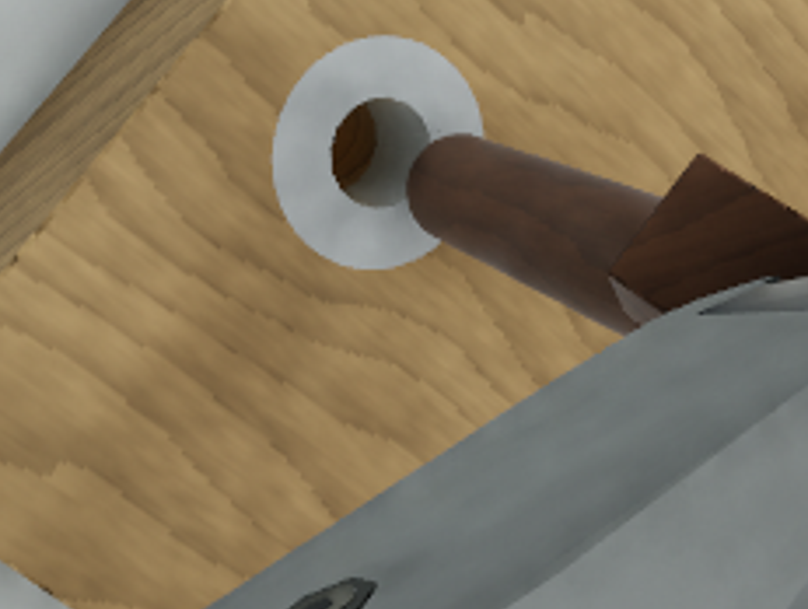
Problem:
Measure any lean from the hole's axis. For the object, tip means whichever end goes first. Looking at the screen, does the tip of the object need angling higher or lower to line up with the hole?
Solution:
Lower
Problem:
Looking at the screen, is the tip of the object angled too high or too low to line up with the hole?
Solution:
Too high
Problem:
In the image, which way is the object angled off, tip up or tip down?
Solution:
Tip up
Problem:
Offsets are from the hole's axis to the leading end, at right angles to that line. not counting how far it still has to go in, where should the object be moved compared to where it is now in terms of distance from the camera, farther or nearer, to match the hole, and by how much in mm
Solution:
nearer, 6.4 mm
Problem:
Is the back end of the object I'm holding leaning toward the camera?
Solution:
Yes.
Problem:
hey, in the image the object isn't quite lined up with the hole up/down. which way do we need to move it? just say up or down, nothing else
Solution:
up
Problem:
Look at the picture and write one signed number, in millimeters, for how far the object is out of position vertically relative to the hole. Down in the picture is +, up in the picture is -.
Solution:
+1.4 mm
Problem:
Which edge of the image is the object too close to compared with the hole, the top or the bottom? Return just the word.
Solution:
bottom
